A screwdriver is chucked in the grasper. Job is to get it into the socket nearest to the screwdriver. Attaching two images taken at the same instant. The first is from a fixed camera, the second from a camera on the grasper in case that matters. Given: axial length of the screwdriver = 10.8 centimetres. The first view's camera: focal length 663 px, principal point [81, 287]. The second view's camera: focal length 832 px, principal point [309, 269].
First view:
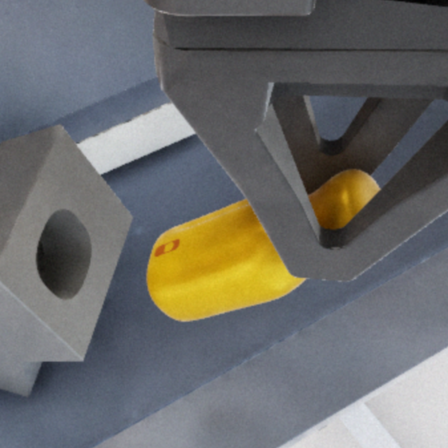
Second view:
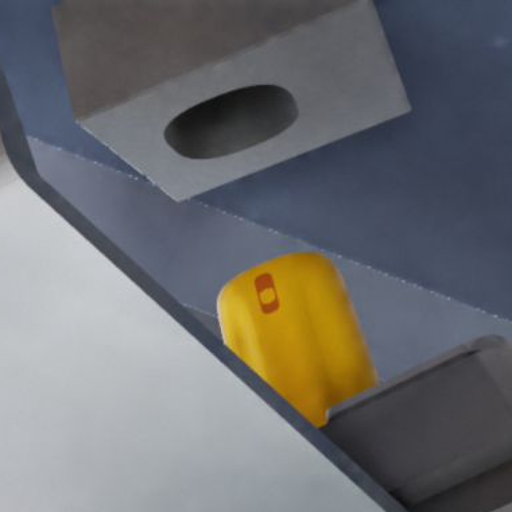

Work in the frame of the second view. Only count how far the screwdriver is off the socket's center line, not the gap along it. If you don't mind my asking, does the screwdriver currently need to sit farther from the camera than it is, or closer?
closer
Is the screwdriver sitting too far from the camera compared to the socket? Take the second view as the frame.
Yes
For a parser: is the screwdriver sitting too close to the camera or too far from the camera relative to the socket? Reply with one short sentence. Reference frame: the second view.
It is too far from the camera.
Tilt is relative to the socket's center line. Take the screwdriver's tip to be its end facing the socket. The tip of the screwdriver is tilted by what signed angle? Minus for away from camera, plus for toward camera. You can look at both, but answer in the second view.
-13°
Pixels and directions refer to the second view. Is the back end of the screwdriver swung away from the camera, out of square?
No
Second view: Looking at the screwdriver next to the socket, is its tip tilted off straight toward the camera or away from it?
Its tip is tilted off away from the camera.
